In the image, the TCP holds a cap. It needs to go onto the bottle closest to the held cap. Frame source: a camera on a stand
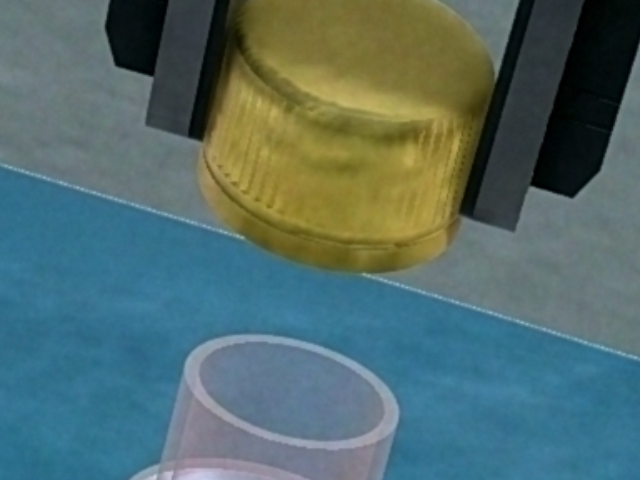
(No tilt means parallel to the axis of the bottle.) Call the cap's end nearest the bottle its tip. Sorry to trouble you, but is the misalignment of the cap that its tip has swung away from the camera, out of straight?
Yes
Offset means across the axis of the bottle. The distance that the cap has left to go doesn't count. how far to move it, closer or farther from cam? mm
closer, 2 mm
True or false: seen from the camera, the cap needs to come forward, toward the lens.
True
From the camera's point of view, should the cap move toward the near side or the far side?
Toward the near side.
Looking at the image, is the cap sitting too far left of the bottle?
Yes
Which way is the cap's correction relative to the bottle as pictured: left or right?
Right
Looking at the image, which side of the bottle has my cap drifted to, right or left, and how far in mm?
Left, 2 mm
